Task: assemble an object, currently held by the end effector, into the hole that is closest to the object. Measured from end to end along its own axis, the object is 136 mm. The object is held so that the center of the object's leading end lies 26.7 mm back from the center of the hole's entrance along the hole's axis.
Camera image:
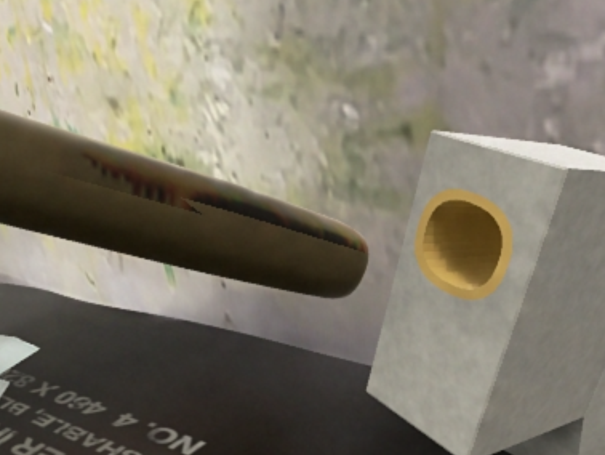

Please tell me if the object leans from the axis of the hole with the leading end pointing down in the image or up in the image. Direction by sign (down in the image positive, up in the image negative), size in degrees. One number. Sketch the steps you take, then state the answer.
Leading end at (346, 263)
30 mm back along its center line: (172, 214)
If it were straight, that would be at (163, 277)
The difference has a component of 61.8 px up in the image
At about 8.51 px/mm, that's 61.8 / 8.51 = 7.3 mm
Its rear end leans asin(7.3 / 30) = 14° that way, so its leading end points down in the image
Answer: 14
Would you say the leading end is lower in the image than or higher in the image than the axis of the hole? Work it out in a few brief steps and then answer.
Leading end at (346, 263), hole at (460, 244)
Gap along the axis ≈ 26.7 mm
Pushed straight in, it lands at (458, 255)
Its miss has a component of 10.6 px down in the image
Scale that way ≈ 5.75 px/mm
Offset = 10.6 / 5.75 = 1.8 mm
Answer: lower
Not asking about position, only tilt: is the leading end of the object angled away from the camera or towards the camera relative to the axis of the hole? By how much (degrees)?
4° away
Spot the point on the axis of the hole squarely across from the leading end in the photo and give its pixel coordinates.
(348, 251)
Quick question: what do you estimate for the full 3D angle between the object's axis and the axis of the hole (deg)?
15
